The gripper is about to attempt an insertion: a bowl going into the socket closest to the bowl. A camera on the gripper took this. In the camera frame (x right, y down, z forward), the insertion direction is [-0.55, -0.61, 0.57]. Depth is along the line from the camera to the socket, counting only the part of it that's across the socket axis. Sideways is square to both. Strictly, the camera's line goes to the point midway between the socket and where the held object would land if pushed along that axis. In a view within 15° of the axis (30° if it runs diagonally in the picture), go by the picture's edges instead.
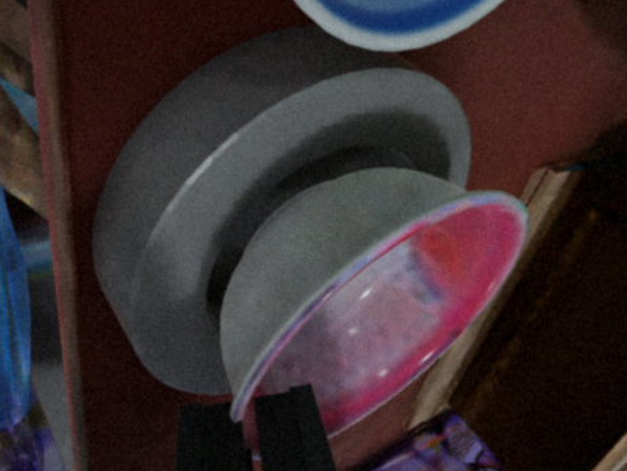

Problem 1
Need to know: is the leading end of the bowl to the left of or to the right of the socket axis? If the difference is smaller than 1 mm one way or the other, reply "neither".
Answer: neither
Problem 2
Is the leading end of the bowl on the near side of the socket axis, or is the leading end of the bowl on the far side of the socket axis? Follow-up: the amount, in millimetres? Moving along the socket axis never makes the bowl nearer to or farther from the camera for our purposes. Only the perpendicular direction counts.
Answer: Near side, 14.7 mm
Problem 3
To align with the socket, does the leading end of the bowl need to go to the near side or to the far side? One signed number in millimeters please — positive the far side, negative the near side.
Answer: +14.7
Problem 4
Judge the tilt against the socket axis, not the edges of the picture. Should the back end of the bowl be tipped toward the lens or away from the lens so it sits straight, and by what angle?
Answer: Toward the lens, 5.0°
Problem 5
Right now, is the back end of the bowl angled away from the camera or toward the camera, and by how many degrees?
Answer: Away from the camera, 5.0 degrees
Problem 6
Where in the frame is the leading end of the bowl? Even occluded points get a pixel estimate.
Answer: (306, 241)
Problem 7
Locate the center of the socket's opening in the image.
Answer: (321, 256)
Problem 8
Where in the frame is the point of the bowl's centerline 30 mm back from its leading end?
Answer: (377, 323)
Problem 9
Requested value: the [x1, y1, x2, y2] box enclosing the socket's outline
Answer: [206, 144, 421, 349]
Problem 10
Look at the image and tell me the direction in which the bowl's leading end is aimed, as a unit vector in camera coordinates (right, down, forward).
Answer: [-0.57, -0.65, 0.50]
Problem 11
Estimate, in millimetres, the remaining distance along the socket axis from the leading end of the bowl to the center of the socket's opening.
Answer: 2.8 mm
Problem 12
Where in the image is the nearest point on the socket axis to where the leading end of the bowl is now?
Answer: (327, 262)
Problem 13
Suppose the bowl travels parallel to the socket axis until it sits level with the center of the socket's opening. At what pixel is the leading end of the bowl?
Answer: (300, 235)
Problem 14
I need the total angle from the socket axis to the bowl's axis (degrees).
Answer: 5.1 degrees
